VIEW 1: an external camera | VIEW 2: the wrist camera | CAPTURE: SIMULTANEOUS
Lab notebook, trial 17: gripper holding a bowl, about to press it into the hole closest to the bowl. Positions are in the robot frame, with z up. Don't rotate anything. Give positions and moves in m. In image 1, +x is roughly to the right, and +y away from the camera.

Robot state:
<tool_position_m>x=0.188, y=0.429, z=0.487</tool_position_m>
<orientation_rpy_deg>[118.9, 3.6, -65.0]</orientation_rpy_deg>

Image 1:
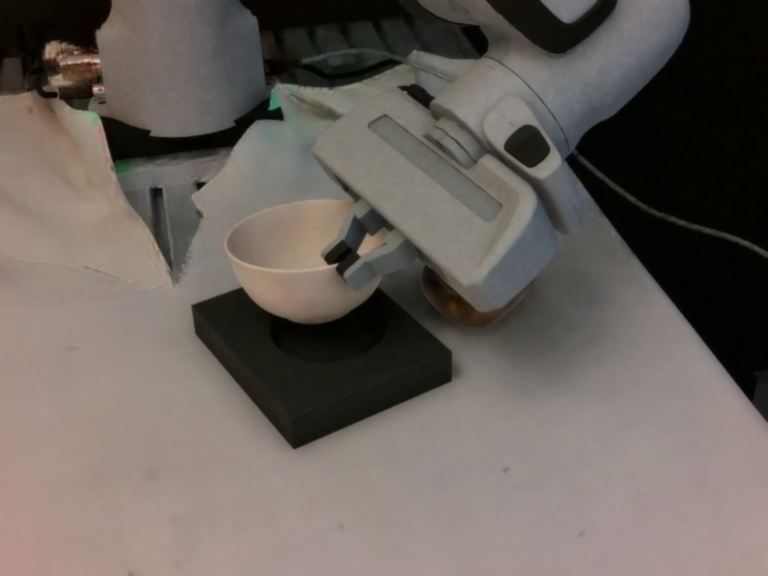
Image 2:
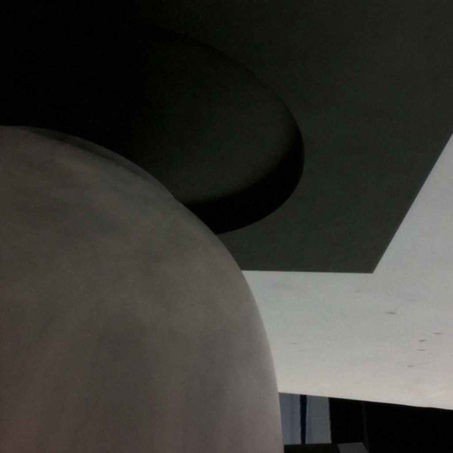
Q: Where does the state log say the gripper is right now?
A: x=0.188, y=0.429, z=0.487
